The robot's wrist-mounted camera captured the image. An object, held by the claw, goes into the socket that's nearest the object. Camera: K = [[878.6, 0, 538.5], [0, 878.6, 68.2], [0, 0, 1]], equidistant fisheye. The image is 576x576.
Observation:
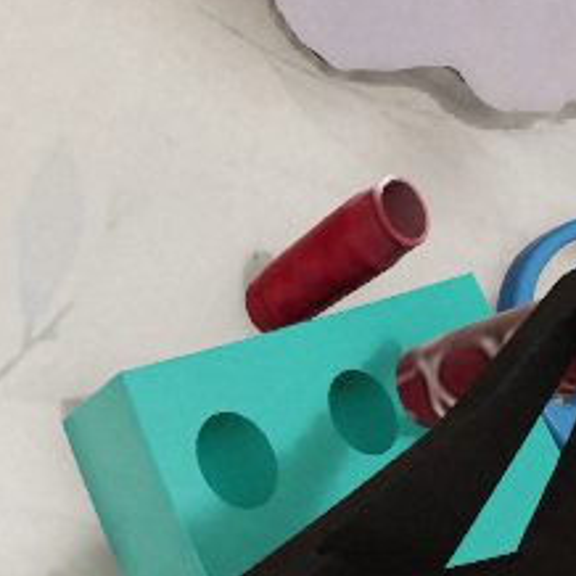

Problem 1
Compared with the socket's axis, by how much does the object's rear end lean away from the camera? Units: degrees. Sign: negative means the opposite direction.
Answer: +3
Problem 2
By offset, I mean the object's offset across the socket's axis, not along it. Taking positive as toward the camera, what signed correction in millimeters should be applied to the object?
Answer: +6.8 mm
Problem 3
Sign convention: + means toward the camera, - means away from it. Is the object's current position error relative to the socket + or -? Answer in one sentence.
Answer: The error is -.
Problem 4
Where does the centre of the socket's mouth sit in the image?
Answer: [363, 412]
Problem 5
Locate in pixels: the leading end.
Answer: [422, 388]
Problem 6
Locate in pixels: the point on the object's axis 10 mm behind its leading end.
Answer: [459, 377]
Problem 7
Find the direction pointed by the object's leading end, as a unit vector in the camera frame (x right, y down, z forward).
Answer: [-0.74, 0.43, 0.52]
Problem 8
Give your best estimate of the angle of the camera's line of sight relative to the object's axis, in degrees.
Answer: 43°
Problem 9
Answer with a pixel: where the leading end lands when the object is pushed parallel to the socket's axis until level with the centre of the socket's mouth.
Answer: [390, 403]
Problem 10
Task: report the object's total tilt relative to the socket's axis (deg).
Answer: 7°
